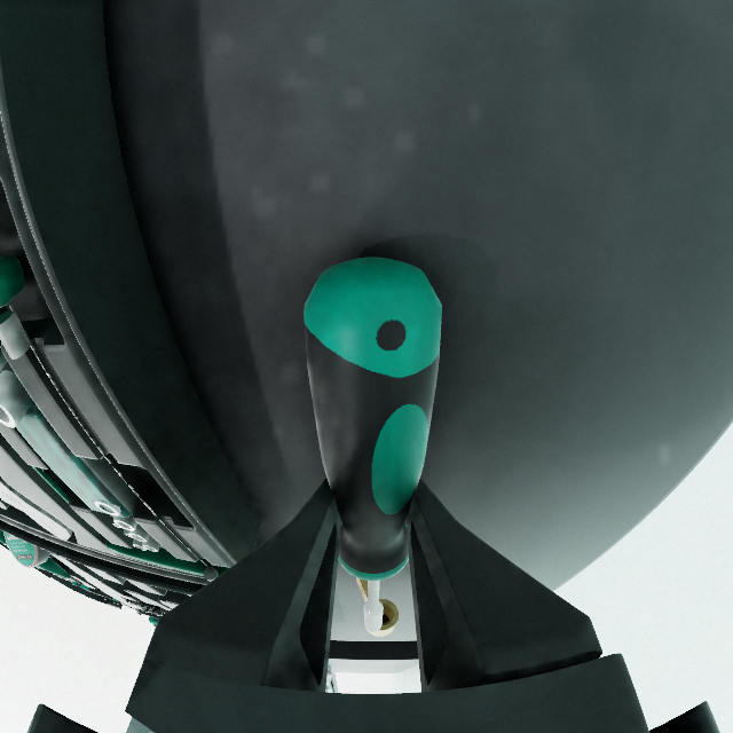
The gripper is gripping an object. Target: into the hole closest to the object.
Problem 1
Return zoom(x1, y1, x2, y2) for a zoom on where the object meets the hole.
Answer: zoom(300, 550, 420, 670)
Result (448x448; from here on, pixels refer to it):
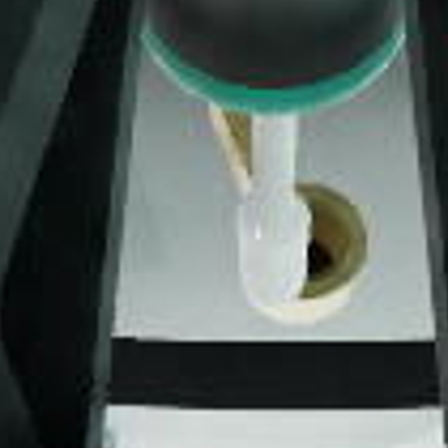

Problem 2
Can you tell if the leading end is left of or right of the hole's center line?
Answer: left

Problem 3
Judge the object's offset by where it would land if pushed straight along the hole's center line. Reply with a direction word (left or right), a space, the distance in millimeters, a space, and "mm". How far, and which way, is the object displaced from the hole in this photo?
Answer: left 4.9 mm

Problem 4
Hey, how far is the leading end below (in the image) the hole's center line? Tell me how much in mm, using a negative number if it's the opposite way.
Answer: +7.0

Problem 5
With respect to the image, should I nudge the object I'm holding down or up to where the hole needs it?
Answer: up

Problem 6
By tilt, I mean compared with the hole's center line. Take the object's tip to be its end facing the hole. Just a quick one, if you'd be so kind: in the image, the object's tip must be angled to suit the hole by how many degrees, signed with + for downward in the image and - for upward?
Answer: -7°

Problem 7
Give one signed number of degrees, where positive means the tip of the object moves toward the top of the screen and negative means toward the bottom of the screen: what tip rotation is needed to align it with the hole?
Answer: 7
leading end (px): (273, 278)
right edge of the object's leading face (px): (304, 277)
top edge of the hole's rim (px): (302, 205)
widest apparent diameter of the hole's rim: 77 px
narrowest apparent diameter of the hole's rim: 70 px
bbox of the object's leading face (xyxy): [241, 249, 304, 306]
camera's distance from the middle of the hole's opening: 24.2 cm
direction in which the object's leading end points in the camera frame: [0.01, 0.82, 0.57]

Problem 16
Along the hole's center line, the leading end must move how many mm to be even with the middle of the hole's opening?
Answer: Hard to tell from nearly end-on: about 0 to 8 mm. A side view would help.
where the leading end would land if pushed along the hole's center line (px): (272, 281)
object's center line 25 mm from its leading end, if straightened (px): (273, 252)
